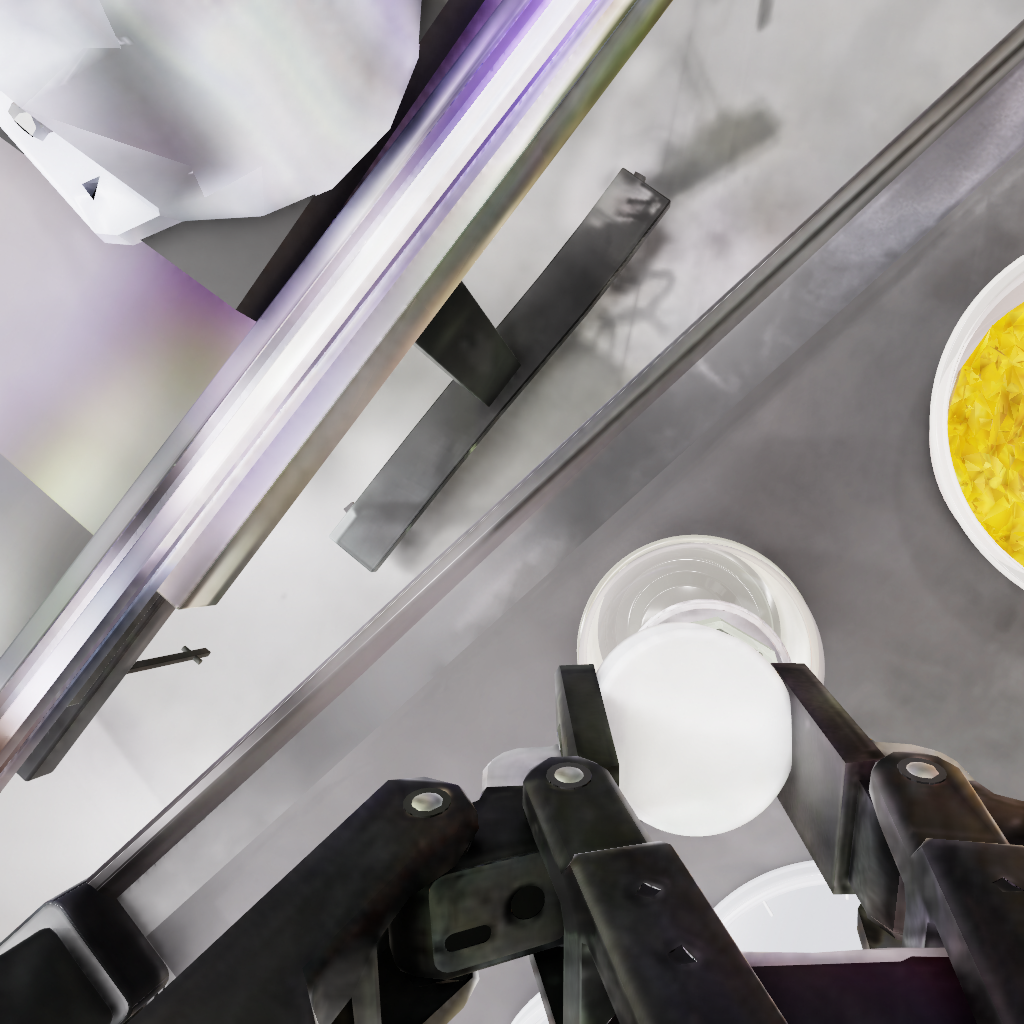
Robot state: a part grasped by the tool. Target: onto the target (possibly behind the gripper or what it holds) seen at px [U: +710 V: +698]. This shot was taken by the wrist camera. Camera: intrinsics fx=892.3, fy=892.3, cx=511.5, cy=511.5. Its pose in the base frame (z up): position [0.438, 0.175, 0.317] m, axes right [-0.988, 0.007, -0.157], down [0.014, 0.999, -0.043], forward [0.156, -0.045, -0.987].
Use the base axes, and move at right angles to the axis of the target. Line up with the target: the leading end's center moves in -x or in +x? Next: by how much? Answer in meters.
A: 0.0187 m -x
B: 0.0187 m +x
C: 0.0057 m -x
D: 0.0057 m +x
C

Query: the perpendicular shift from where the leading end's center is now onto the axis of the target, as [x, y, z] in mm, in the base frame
[-5.7, -2.6, 0.0]

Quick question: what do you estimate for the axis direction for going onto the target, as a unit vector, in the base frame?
[0.00, 0.00, -1.00]

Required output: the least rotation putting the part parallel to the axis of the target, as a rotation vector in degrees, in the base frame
[-2, 8, 0]

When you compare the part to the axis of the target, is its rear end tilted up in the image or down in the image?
Up

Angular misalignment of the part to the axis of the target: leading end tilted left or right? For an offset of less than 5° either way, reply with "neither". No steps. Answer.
Left

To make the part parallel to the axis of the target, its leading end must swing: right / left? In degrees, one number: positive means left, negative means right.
-8

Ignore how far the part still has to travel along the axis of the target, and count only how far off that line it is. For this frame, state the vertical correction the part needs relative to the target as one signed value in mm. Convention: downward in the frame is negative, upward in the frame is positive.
+2.6 mm

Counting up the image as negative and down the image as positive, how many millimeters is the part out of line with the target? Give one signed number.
+2.6 mm
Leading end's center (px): [680, 718]
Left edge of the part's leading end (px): [584, 717]
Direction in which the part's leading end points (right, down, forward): [0.01, 0.08, 1.00]
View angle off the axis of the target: 10°

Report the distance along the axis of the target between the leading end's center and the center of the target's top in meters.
Unclear when looking along the axis: probably 0.0000 to 0.0140 m. A look from the side would settle it.
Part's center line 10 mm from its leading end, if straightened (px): [682, 729]
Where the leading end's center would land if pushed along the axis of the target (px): [679, 711]
